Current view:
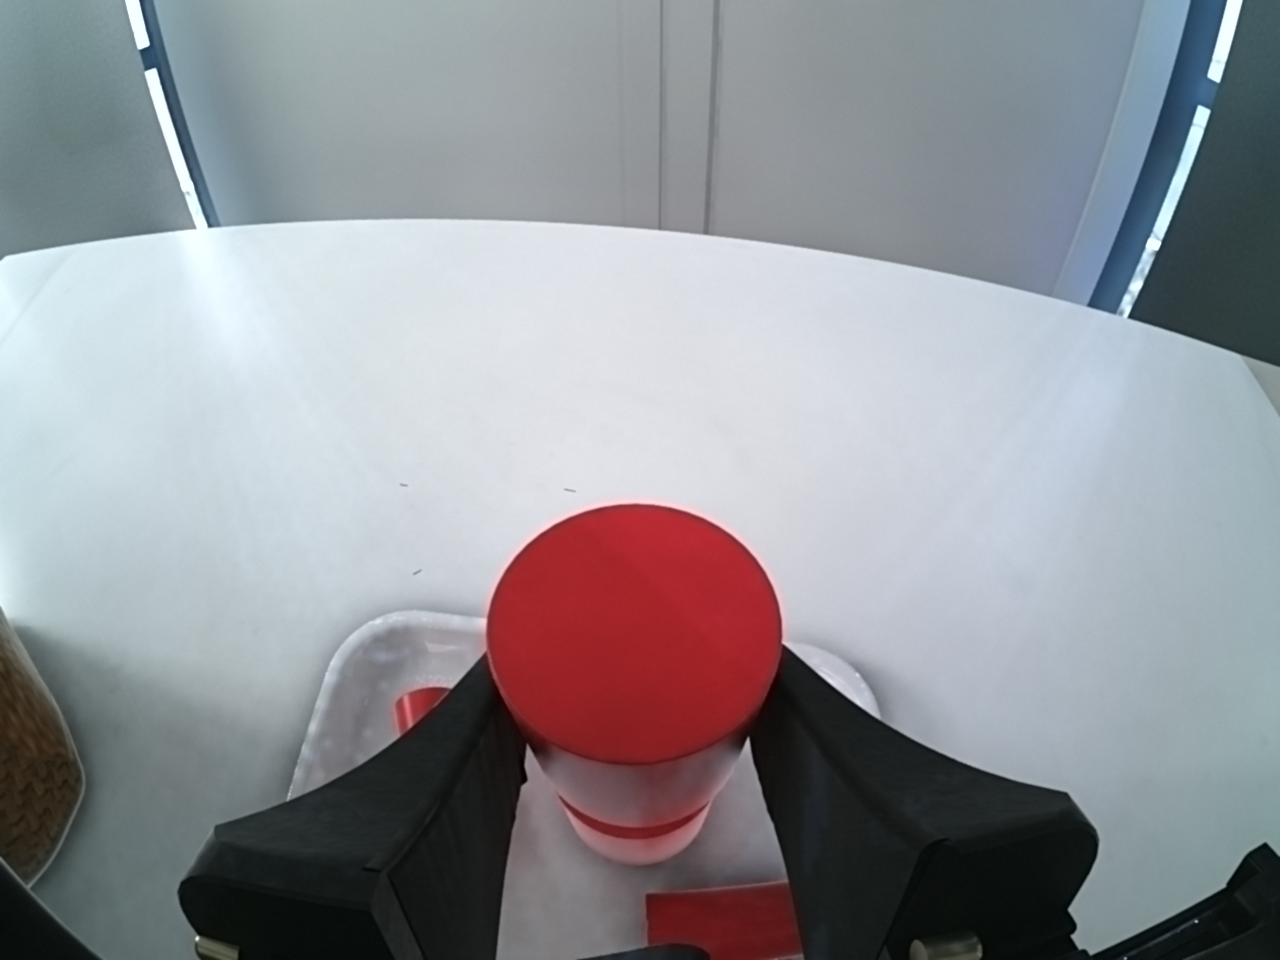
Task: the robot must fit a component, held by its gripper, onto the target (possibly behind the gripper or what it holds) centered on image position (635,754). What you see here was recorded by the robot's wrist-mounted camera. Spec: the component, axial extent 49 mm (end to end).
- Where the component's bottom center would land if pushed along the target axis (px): (638, 763)
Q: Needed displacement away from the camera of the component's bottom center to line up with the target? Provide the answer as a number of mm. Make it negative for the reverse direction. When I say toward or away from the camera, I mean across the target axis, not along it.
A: 3
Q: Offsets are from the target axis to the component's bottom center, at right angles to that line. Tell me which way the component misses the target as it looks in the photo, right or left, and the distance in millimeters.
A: Right, 1 millimeter
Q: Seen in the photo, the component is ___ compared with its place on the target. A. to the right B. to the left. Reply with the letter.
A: A
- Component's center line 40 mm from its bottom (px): (634, 645)
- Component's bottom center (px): (637, 726)
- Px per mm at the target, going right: 3.9
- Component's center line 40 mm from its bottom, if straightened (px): (635, 642)
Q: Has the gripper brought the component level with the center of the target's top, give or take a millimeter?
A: No
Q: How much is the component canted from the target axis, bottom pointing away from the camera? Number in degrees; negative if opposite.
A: 1
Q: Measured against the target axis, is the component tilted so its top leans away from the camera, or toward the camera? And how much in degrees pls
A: Toward, 1°
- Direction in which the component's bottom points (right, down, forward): [0.01, 0.65, 0.76]
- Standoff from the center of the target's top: 28 mm
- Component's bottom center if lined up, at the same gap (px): (633, 715)
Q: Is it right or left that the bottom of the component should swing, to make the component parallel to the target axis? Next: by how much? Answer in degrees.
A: 0°
